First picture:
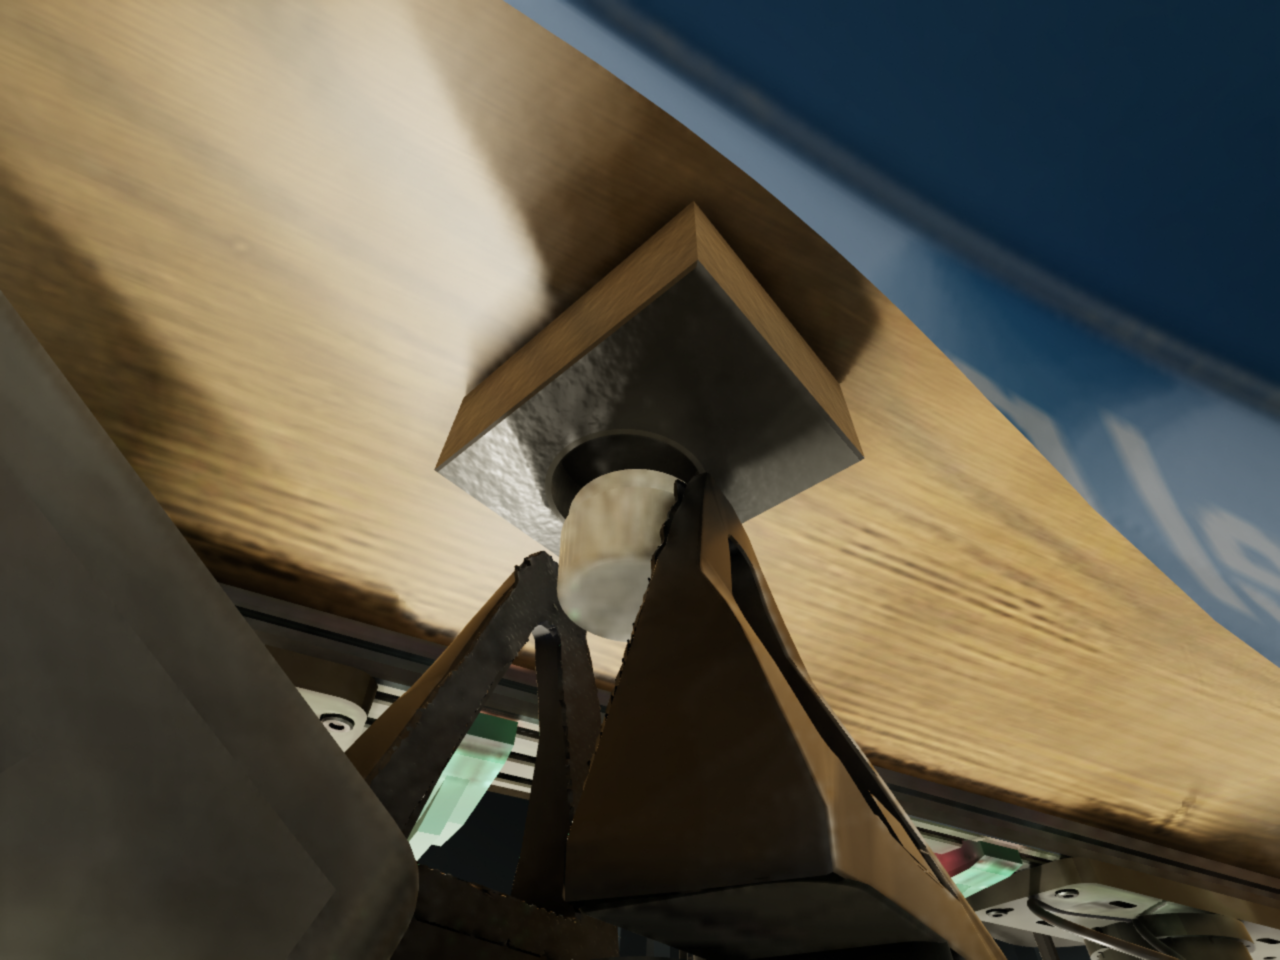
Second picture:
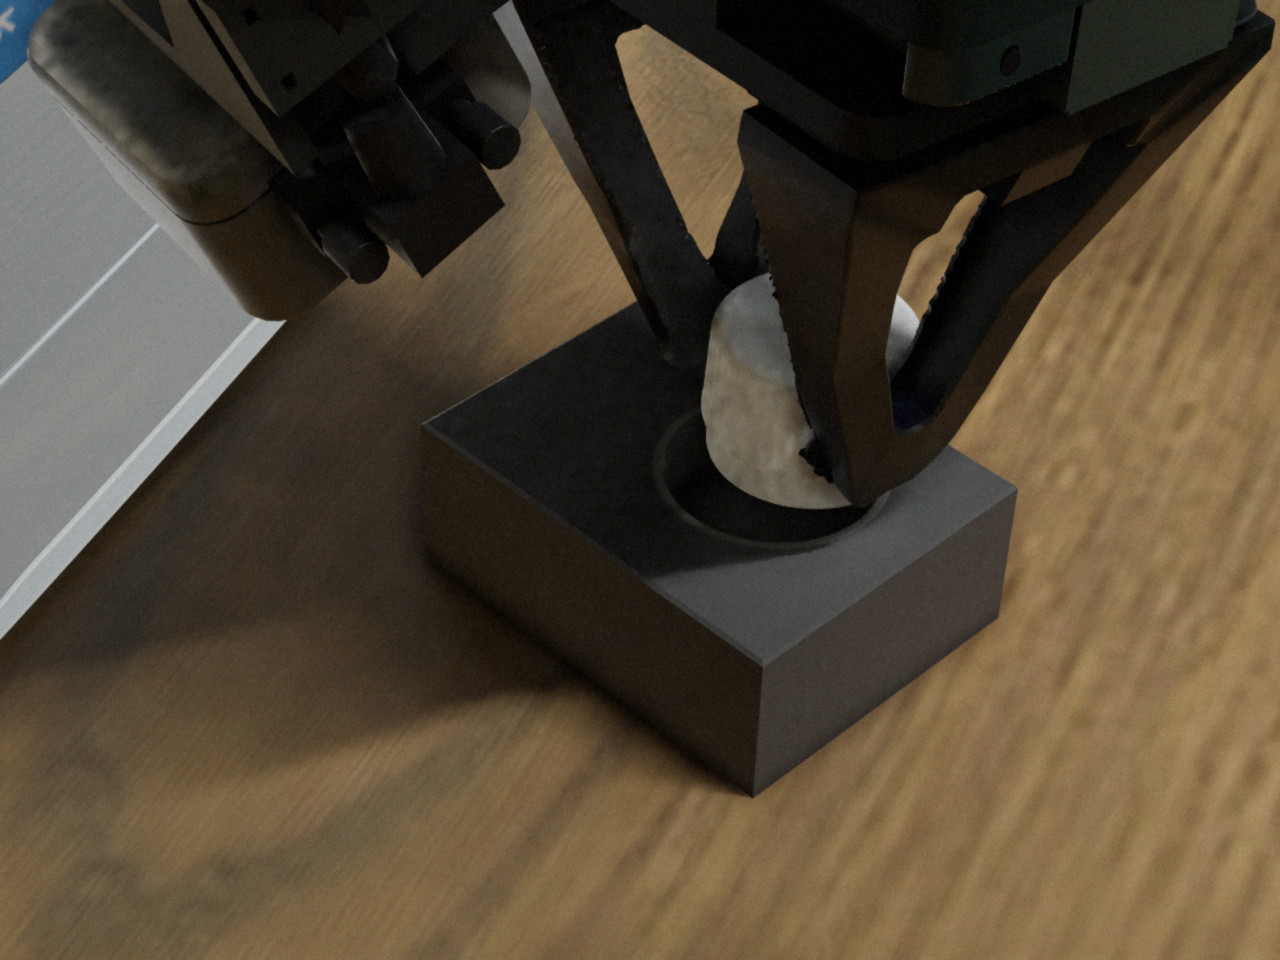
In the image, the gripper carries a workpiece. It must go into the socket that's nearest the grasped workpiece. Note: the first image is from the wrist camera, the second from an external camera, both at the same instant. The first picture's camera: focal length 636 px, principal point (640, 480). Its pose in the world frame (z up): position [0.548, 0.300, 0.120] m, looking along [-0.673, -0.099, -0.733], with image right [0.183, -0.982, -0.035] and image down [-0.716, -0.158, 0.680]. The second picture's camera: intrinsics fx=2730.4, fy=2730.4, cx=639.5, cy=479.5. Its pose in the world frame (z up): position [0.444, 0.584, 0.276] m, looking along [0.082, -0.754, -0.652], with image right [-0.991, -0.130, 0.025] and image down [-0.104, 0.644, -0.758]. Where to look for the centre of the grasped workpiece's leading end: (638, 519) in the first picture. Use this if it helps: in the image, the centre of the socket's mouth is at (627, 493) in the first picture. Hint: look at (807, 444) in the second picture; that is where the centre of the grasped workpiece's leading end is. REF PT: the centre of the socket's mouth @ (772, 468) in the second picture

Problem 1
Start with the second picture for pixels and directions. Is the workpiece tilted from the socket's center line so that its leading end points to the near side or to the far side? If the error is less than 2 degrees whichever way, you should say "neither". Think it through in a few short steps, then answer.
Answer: Leading end at (807, 444)
10 mm back along its center line: (812, 388)
If it were straight, that would be at (812, 389)
The difference has a component of 0.4 px to the far side
At about 4.48 px/mm, that's 0.4 / 4.48 = 0.1 mm
Its back end leans asin(0.1 / 10) = 1° that way, so its leading end points to the near side
So: neither
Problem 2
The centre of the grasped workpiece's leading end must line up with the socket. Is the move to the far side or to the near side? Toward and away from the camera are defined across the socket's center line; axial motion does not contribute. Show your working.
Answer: The second picture: leading end at (807, 444), socket at (772, 468)
The first picture: leading end at (638, 519), socket at (627, 493)
Let g be the gap along the axis, d the offset away from the second picture's camera, and s the offset to the right in the second picture
s ≈ 4.7 mm
In the second picture it looks 3.7 mm out along the axis: 0.76 g + 0.65 d - 0.01 s = 3.7
In the first picture it looks 2.7 mm across the axis (right is positive): 1.0 d - 0.08 s = 2.7
Solving: g = 2.3 mm, d = 3.1 mm
So: Near side
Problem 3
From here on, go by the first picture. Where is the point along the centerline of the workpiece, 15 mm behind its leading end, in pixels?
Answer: (636, 575)
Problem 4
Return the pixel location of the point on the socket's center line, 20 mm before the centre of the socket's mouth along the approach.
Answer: (621, 569)
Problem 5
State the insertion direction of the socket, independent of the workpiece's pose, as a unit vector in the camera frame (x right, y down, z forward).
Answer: [0.03, -0.68, 0.73]
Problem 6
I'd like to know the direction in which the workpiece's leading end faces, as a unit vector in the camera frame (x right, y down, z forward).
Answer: [0.03, -0.68, 0.73]
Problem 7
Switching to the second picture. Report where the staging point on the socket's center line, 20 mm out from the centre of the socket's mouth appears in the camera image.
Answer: (781, 357)
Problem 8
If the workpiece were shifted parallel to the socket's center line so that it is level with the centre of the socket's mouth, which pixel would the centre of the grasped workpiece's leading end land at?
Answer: (806, 456)
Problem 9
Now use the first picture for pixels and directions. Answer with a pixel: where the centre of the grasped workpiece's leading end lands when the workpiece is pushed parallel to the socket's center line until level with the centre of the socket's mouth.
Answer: (638, 511)
